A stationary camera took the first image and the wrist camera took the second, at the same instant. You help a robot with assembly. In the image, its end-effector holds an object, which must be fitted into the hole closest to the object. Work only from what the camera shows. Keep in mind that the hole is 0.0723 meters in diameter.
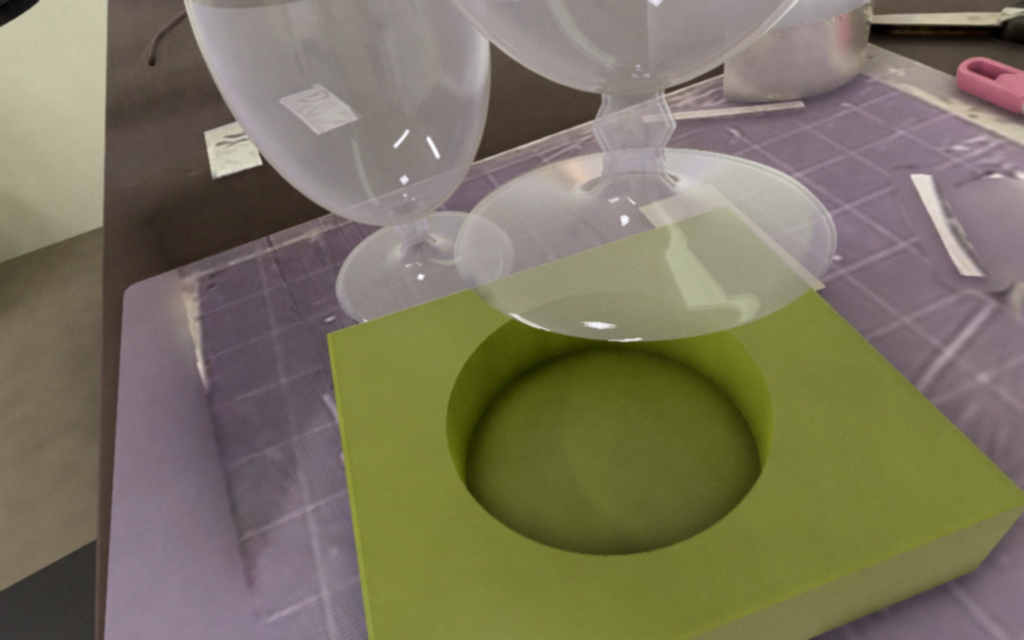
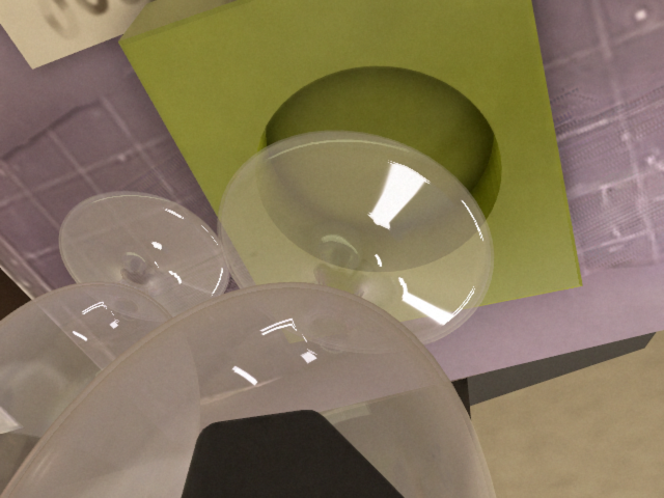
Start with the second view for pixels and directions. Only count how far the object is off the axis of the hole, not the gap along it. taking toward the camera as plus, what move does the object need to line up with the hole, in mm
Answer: -8.3 mm

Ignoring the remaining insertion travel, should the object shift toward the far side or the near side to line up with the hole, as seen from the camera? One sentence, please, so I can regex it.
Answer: It should shift toward the far side.

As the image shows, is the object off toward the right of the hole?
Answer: No

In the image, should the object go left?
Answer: No

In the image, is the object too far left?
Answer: Yes

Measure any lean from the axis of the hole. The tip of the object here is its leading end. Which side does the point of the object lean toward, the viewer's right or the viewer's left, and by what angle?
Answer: The viewer's right, 8°
